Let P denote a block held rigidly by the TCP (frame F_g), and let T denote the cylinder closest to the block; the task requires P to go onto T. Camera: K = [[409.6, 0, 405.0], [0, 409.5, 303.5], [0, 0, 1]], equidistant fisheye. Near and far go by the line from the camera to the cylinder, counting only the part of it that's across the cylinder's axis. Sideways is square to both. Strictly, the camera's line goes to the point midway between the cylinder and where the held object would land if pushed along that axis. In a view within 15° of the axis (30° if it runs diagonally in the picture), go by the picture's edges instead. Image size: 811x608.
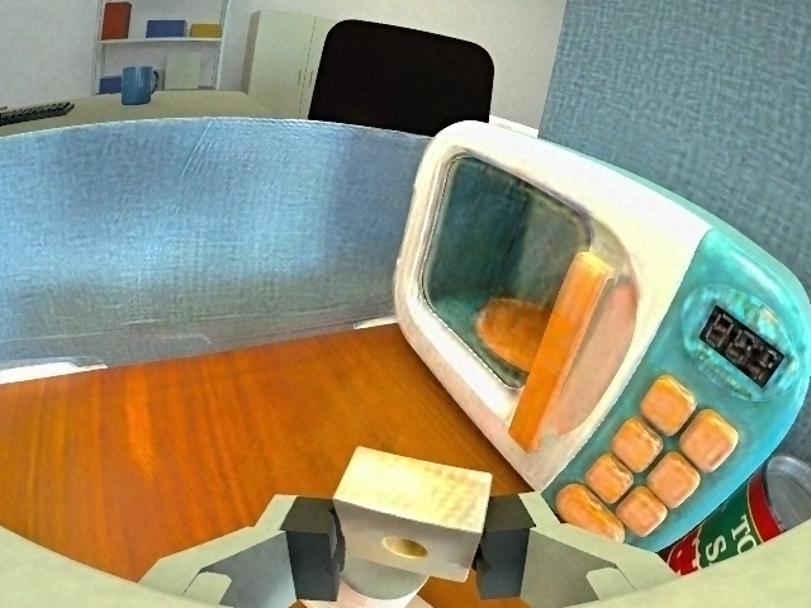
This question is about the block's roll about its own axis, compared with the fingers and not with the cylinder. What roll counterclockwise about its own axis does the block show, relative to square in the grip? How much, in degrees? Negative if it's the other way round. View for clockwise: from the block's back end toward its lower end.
-16.2

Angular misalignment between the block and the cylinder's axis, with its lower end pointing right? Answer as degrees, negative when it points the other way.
11.4

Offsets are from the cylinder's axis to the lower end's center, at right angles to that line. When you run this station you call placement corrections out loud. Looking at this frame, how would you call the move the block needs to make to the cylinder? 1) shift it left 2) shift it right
1
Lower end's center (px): (412, 546)
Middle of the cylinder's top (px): (382, 552)
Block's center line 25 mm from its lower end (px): (414, 497)
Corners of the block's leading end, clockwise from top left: (366, 509), (475, 533), (464, 583), (347, 555)
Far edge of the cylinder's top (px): (403, 514)
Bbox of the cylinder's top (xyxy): [329, 508, 433, 601]
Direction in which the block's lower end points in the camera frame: [0.00, 0.85, 0.53]
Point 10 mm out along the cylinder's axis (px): (389, 539)
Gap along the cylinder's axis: 12 mm
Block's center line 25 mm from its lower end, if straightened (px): (440, 499)
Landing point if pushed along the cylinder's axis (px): (402, 562)
